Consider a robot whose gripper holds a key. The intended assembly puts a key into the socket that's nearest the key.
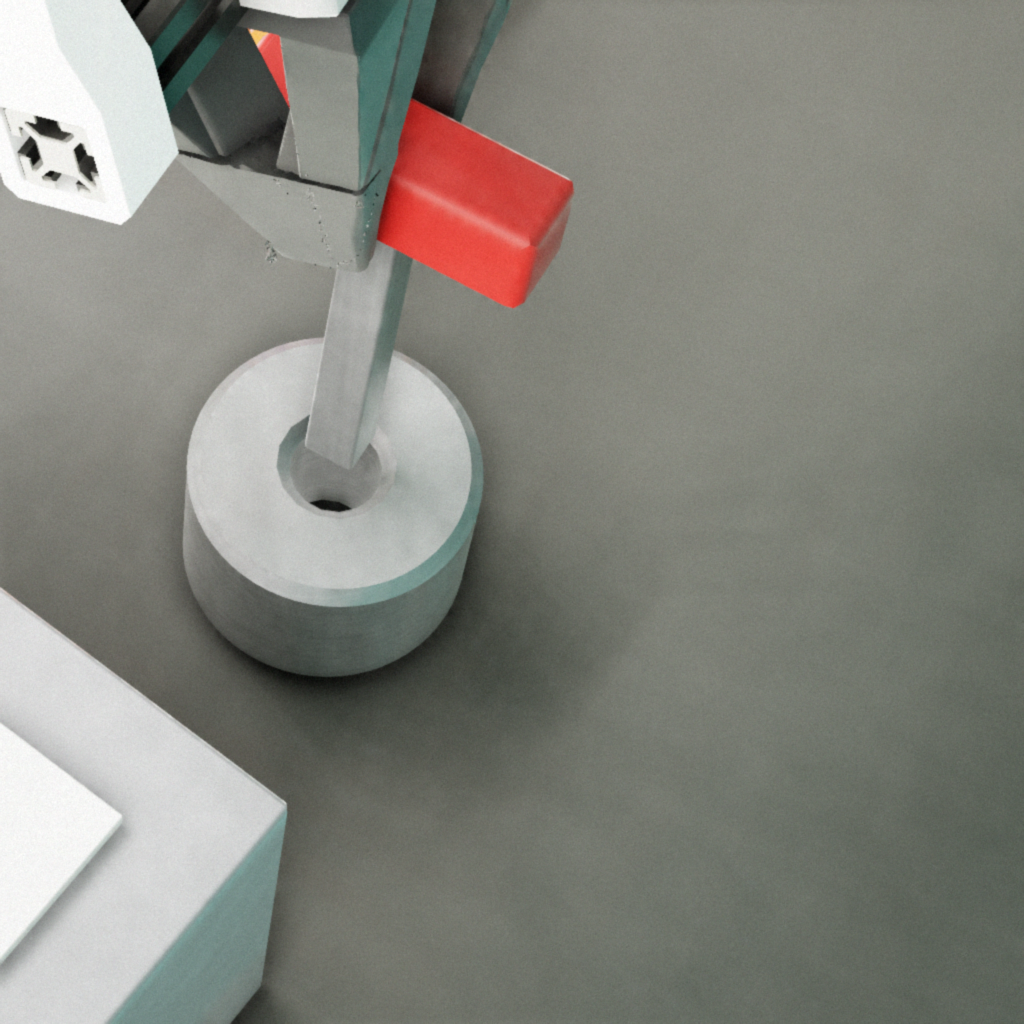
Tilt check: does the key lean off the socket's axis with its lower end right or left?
Left
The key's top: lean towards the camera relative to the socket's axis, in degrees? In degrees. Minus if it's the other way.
-8
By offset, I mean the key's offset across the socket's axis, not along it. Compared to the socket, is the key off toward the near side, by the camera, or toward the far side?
Toward the far side, 1.6 mm.
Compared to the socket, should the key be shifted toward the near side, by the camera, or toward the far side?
Toward the near side, 1.6 mm.
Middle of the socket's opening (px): (336, 464)
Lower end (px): (339, 441)
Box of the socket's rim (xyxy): [281, 414, 391, 514]
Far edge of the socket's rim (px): (344, 414)
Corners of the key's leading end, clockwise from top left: (328, 409), (376, 434), (350, 473), (302, 448)
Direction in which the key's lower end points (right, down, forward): [-0.15, 0.52, 0.84]
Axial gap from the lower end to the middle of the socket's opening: 4.6 mm
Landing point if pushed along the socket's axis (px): (337, 454)
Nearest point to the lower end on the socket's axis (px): (338, 450)
